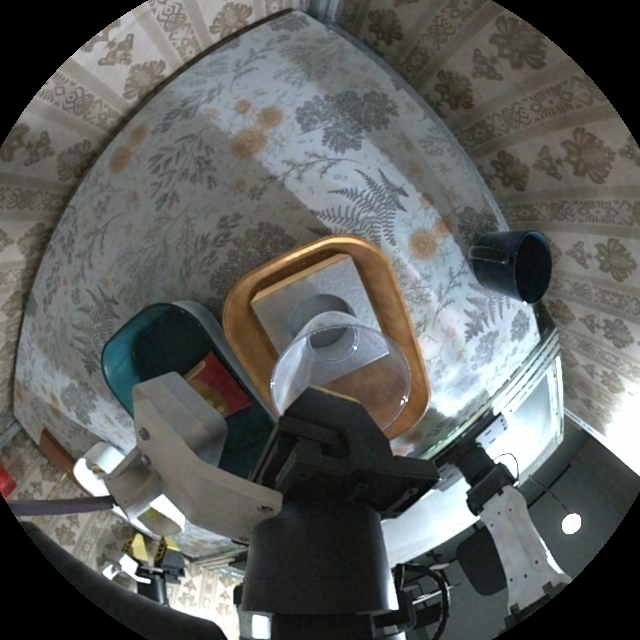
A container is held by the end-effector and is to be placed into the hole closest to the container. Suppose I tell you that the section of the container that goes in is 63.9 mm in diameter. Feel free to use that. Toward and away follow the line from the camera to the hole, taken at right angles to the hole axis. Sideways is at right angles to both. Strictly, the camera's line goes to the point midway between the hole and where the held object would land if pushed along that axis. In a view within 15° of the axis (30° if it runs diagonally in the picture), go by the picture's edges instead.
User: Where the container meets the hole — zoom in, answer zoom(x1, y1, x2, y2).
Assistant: zoom(230, 260, 400, 430)
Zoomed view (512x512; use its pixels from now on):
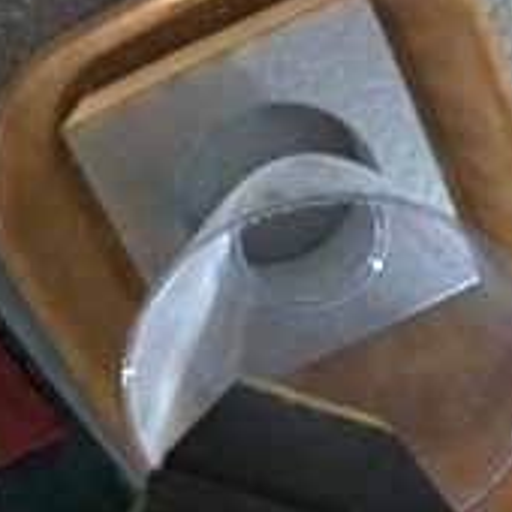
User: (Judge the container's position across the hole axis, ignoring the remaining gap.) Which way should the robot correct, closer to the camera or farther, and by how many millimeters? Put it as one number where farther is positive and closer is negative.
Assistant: -10 mm
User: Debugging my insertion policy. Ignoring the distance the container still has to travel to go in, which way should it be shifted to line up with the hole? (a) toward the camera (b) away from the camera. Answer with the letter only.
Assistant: a
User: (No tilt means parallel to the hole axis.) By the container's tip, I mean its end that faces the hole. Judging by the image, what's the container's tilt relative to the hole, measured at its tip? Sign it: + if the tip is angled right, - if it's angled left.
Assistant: 5°
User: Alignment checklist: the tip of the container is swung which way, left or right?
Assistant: right
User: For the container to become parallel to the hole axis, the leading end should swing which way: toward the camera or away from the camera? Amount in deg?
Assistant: toward, 3 deg
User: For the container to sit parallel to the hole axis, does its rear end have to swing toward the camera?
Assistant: no
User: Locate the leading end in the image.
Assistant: [308, 234]
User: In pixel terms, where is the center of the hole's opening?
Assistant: [279, 208]
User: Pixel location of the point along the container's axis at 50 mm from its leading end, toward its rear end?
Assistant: [320, 301]
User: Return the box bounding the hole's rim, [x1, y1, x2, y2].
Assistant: [170, 101, 384, 307]
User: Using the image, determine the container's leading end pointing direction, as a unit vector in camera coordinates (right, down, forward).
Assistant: [-0.01, -0.26, 0.97]
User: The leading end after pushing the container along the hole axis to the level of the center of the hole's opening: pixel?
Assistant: [306, 229]
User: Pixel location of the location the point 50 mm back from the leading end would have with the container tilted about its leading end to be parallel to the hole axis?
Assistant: [340, 303]
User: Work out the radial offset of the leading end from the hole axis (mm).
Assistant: 11 mm
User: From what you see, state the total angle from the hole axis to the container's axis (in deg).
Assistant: 6 deg
